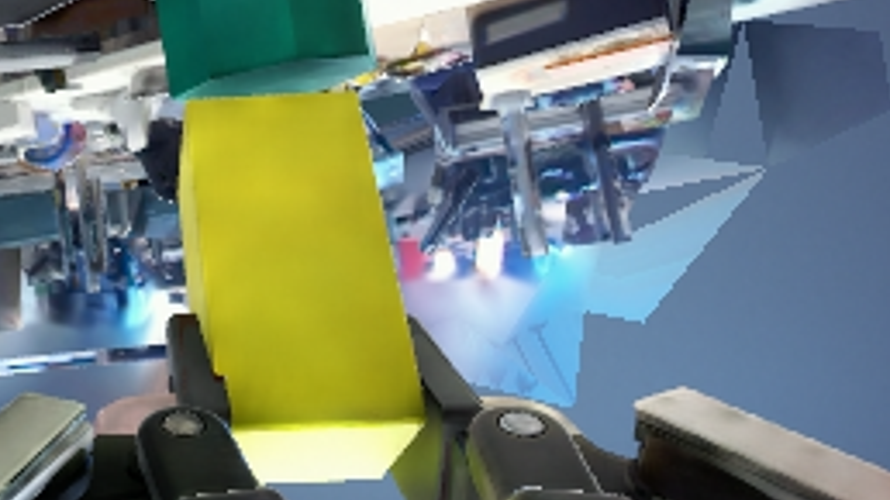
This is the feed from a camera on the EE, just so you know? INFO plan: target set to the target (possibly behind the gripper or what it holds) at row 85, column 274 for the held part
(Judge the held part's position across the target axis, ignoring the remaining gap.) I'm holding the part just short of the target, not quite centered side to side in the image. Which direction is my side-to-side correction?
Rightward.
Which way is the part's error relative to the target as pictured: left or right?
Left
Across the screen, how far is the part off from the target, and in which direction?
4 mm to the left
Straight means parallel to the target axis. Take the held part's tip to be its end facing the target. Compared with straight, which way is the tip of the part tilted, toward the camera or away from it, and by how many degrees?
Away from the camera, 27°
